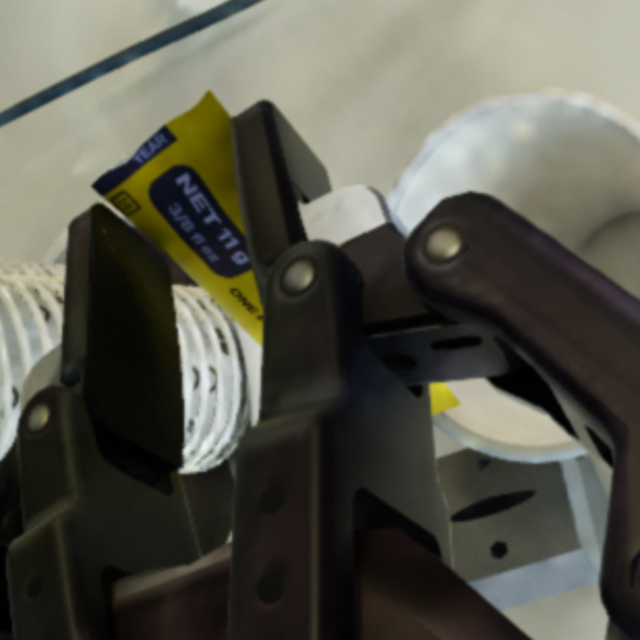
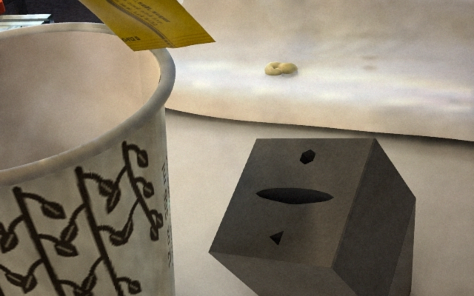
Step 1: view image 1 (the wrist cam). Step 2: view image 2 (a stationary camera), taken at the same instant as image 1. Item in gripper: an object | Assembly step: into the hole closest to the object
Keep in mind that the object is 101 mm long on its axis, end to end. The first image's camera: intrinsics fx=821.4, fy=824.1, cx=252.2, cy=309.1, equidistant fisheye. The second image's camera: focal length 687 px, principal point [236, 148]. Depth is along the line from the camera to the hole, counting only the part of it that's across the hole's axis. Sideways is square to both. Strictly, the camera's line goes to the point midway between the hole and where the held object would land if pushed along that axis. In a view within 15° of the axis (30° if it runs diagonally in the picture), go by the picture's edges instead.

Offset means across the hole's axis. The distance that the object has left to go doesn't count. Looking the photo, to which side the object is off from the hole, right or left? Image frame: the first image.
Right
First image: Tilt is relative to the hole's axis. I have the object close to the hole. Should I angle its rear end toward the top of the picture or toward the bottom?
Bottom
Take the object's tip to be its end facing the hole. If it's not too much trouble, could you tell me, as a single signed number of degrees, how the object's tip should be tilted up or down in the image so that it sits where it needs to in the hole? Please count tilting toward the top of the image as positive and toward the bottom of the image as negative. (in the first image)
+4.4°
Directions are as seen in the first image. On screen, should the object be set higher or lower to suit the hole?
higher
